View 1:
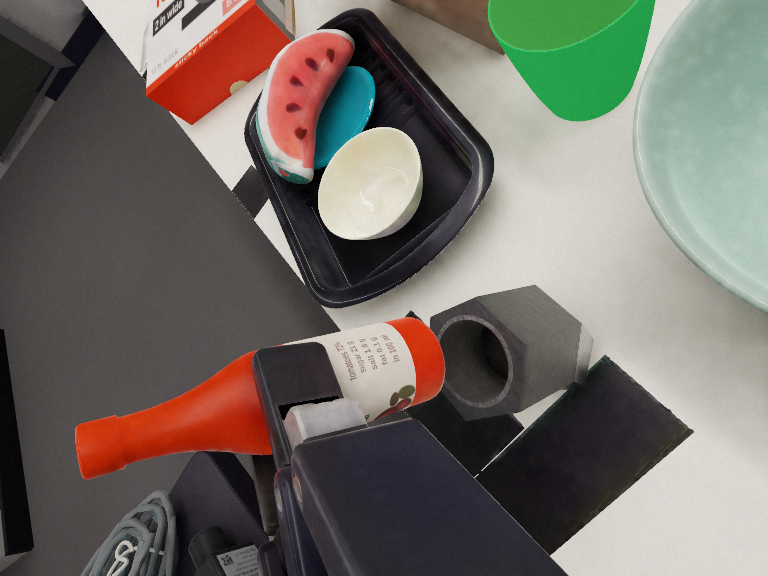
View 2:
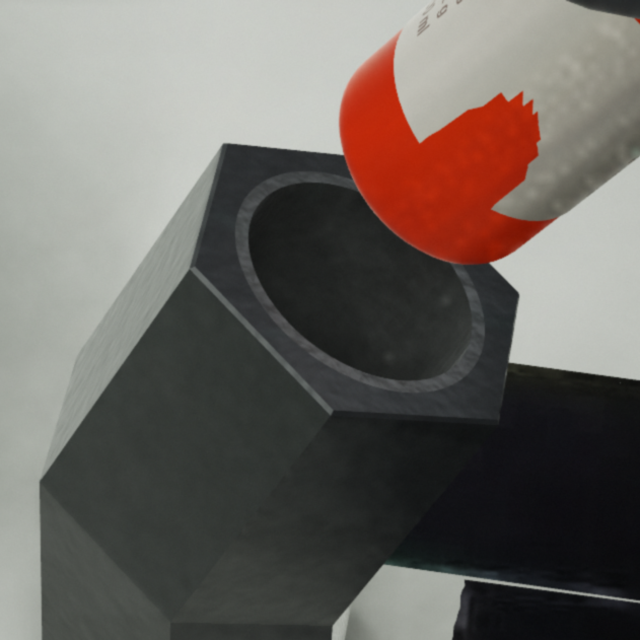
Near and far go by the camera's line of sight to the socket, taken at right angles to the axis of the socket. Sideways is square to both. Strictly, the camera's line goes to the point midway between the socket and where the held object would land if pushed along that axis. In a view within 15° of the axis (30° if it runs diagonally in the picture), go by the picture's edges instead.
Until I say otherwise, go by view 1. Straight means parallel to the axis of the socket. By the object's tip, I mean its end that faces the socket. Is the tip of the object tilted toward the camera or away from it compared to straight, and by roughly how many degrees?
Toward the camera, 11°
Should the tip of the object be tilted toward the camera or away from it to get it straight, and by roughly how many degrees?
Away from the camera, 11°
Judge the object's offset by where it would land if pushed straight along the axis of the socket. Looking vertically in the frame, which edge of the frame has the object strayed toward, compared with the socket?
The top edge
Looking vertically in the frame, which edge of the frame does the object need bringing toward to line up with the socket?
The bottom edge
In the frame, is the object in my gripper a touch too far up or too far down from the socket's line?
up
